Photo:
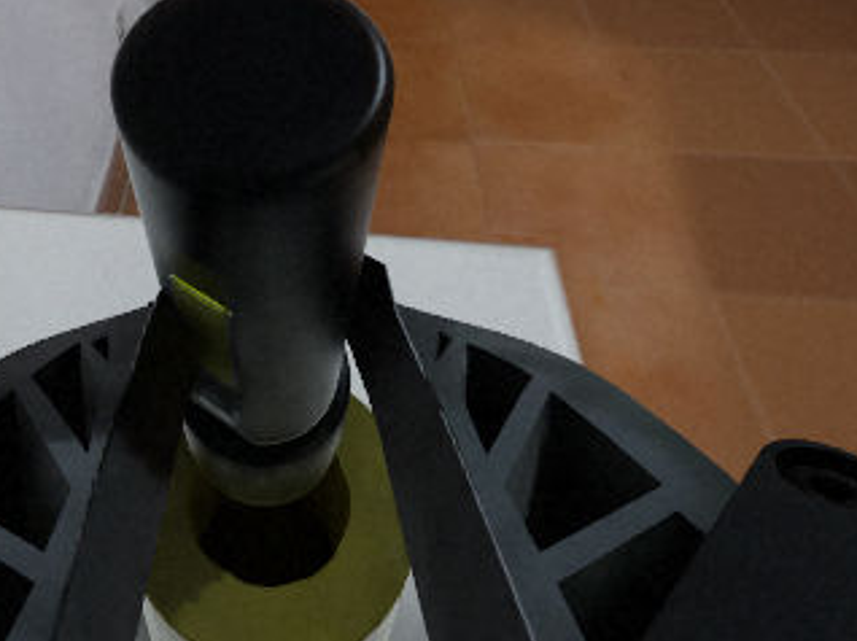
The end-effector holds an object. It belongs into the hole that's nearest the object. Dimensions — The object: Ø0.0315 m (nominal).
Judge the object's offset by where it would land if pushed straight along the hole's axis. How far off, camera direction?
11.2 mm too far from the camera.
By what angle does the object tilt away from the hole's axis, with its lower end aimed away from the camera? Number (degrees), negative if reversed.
12.2
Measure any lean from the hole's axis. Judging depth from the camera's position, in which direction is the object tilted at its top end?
Toward the camera's position
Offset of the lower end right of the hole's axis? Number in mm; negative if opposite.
-1.0
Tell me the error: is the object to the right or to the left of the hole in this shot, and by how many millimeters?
To the left, 1.0 millimeters
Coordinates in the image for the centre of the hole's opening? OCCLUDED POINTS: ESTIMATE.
[267, 494]
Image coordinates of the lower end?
[262, 426]
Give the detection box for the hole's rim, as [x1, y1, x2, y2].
[184, 414, 350, 587]
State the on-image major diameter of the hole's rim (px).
174 px
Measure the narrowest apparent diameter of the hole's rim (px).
161 px
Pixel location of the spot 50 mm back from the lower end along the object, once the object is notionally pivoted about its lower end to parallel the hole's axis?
[263, 280]
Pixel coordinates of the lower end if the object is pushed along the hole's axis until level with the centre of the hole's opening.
[262, 439]
